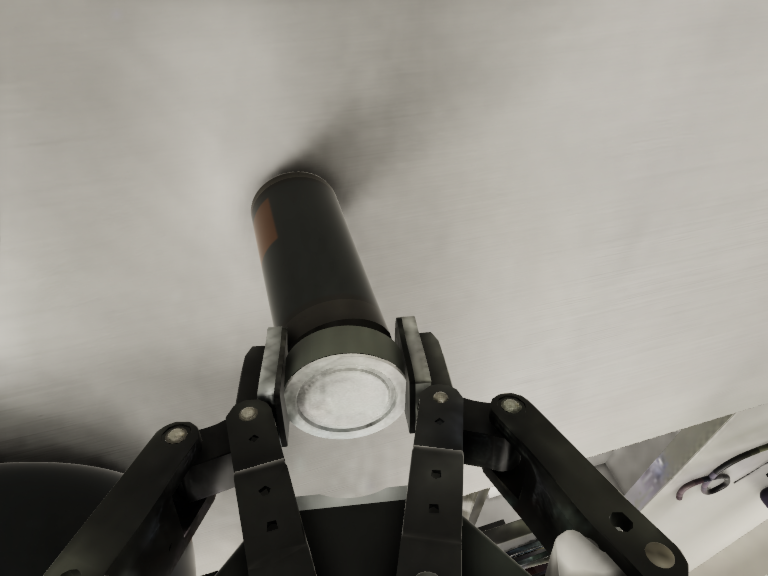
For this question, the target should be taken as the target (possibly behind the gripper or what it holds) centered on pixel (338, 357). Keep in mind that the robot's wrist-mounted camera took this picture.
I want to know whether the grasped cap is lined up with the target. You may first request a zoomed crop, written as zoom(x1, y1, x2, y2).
zoom(220, 240, 420, 440)
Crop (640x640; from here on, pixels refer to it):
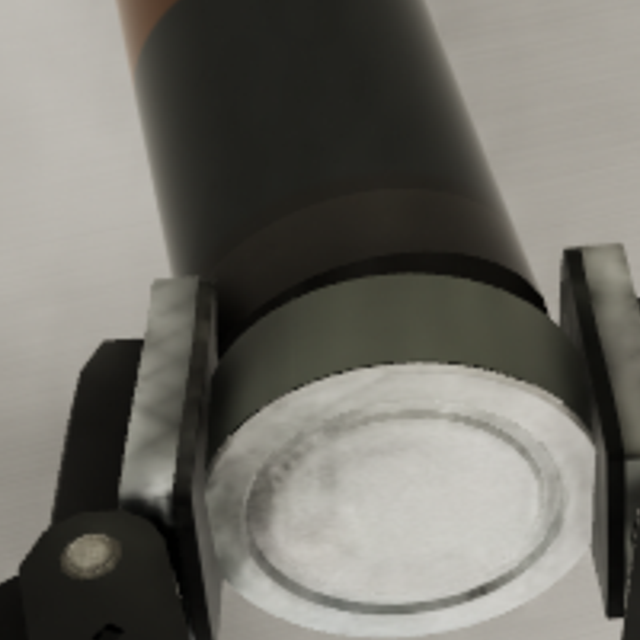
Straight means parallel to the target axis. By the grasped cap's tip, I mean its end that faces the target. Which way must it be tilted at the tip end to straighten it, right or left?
left
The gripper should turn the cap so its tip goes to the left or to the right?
So the tip goes to the left.
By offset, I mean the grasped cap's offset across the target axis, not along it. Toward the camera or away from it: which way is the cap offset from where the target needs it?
Toward
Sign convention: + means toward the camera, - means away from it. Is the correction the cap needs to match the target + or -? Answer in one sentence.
The correction is -.
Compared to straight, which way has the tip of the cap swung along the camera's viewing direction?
Away from the camera
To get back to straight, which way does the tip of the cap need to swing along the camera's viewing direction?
Toward the camera
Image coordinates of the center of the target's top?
[379, 374]
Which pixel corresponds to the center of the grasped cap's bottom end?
[398, 416]
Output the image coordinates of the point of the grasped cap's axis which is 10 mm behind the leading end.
[404, 490]
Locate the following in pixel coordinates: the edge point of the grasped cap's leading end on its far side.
[429, 536]
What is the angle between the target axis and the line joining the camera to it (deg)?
54.4
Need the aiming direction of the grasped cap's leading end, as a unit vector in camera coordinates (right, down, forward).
[-0.12, -0.62, 0.77]
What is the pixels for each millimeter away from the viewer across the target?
5.3
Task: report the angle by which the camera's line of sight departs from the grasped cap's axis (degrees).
47.4
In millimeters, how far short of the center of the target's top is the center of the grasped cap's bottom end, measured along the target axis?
10.3 mm
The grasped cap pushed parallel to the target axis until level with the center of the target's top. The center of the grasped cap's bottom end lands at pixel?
[375, 340]
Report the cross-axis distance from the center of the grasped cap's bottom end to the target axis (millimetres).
6.3
